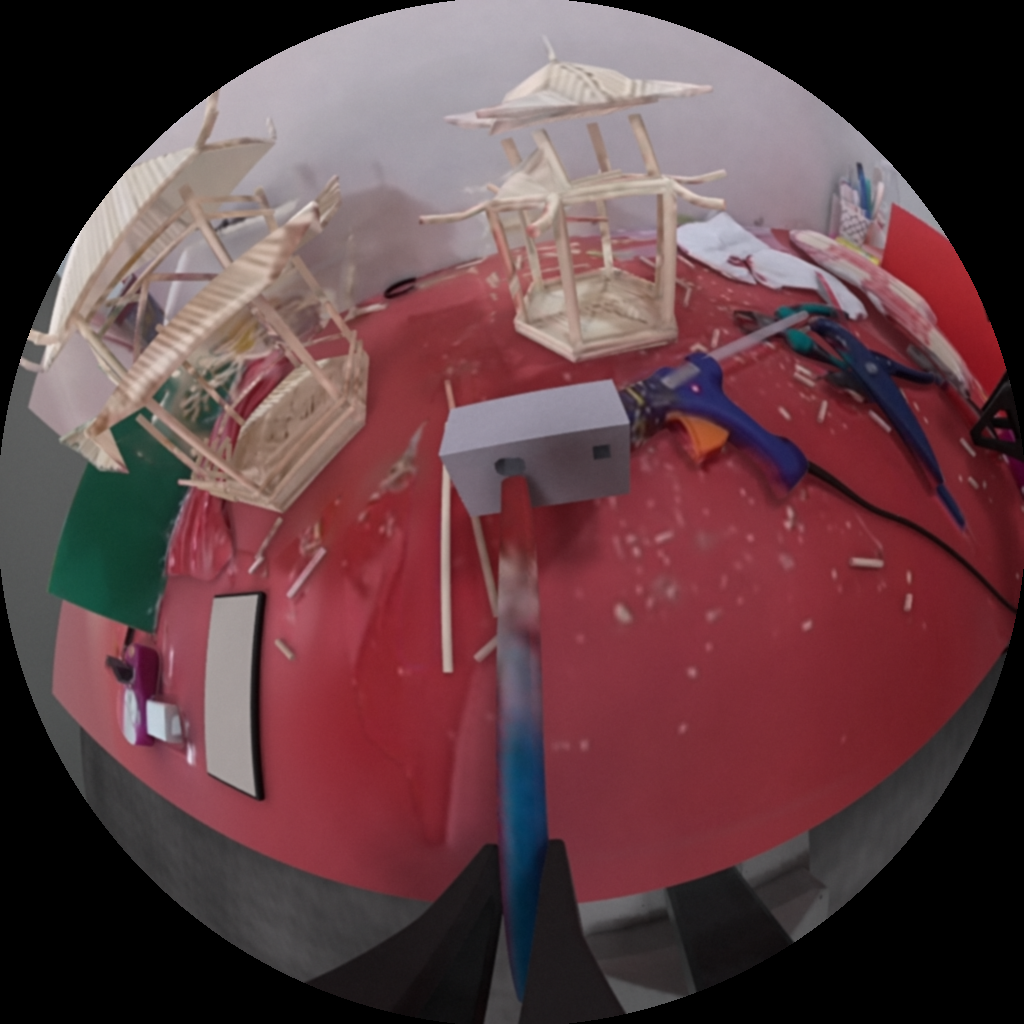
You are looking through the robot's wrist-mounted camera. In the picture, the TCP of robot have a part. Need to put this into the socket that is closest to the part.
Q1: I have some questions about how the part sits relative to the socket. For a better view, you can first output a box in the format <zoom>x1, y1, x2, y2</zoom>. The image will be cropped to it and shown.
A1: <zoom>460, 410, 600, 550</zoom>
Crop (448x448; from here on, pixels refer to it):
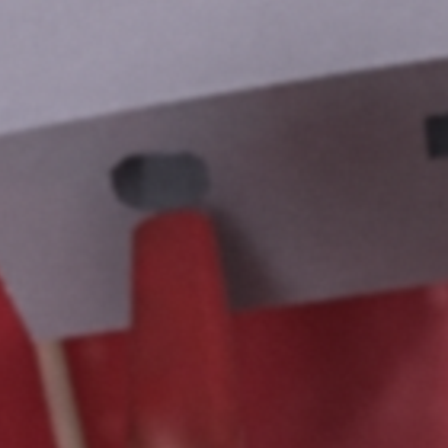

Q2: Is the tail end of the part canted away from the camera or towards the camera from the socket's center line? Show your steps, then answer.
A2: Leading end at (174, 233)
20 mm back along its center line: (180, 378)
If it were straight, that would be at (172, 368)
The difference has a component of 10.9 px away from the camera
At about 5.74 px/mm, that's 10.9 / 5.74 = 1.9 mm
Its tail end leans asin(1.9 / 20) = 5° that way, so its leading end points towards the camera
Answer: Away

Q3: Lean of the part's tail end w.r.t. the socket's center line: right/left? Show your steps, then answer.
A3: Leading end at (174, 233)
20 mm back along its center line: (180, 378)
If it were straight, that would be at (172, 368)
The difference has a component of 9.2 px right
At about 9.4 px/mm, that's 9.2 / 9.4 = 1.0 mm
Its tail end leans asin(1.0 / 20) = 3° that way, so its leading end points left
Answer: Right

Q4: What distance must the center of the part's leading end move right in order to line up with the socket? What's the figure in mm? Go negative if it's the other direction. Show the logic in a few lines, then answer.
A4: Leading end at (174, 233), socket at (160, 181)
Gap along the axis ≈ 4.2 mm
Pushed straight in, it lands at (174, 208)
Its miss has a component of 14.4 px right
Scale that way ≈ 8.45 px/mm
Offset = 14.4 / 8.45 = 1.7 mm
Answer: -1.7

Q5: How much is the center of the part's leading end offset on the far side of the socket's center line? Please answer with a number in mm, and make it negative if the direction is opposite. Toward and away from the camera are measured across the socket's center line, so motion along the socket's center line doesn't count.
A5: 4.5
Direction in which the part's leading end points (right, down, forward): [-0.03, -0.82, 0.57]
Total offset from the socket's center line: 4.8 mm
